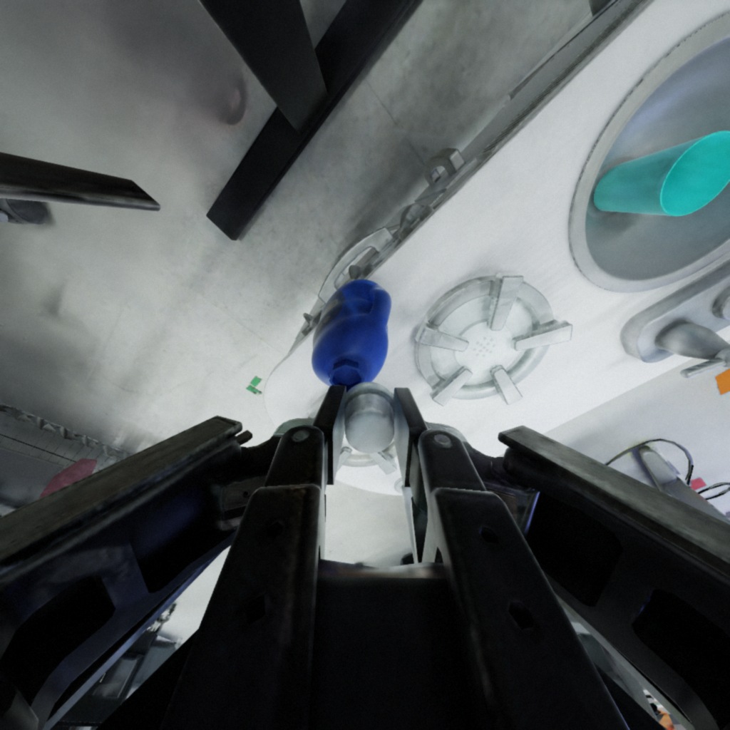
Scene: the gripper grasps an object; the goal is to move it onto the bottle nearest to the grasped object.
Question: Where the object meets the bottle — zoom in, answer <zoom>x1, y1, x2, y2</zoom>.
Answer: <zoom>250, 310, 420, 480</zoom>
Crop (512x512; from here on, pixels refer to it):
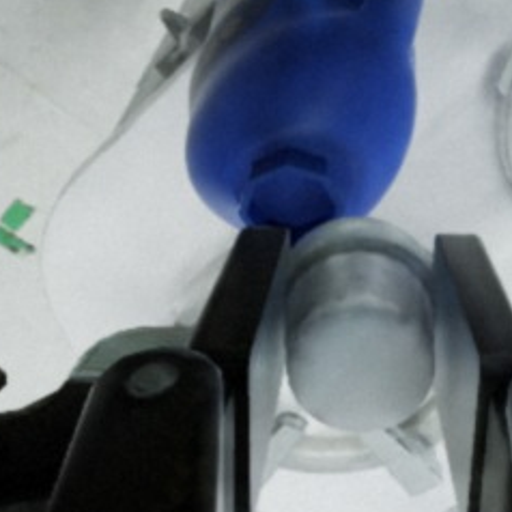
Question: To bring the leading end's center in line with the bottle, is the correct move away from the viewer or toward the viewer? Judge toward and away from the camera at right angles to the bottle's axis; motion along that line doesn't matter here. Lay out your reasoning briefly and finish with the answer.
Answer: Leading end at (357, 288), bottle at (291, 211)
Gap along the axis ≈ 22.4 mm
Pushed straight on, it lands at (354, 207)
Its miss has a component of 5.0 px toward the viewer
Scale that way ≈ 4.5 px/mm
Offset = 5.0 / 4.5 = 1.1 mm
Answer: Away
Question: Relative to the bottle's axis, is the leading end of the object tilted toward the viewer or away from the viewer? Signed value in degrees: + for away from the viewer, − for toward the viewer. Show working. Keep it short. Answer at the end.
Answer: Leading end at (357, 288)
20 mm back along its center line: (360, 356)
If it were straight, that would be at (362, 386)
The difference has a component of 26.5 px toward the viewer
At about 5.42 px/mm, that's 26.5 / 5.42 = 4.9 mm
Its tail end leans asin(4.9 / 20) = 14° that way, so its leading end points away from the viewer
Answer: +14
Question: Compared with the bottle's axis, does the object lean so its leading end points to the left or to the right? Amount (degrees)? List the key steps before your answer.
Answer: Leading end at (357, 288)
20 mm back along its center line: (360, 356)
If it were straight, that would be at (362, 386)
The difference has a component of 3.2 px to the left
At about 7.58 px/mm, that's 3.2 / 7.58 = 0.4 mm
Its tail end leans asin(0.4 / 20) = 1° that way, so its leading end points to the right
Answer: Right, 1°
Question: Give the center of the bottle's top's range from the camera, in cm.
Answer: 13.4 cm
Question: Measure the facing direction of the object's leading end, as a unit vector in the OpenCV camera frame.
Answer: [0.00, -0.29, 0.96]
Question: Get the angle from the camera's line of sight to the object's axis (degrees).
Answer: 26°
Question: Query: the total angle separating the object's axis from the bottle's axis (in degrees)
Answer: 14°
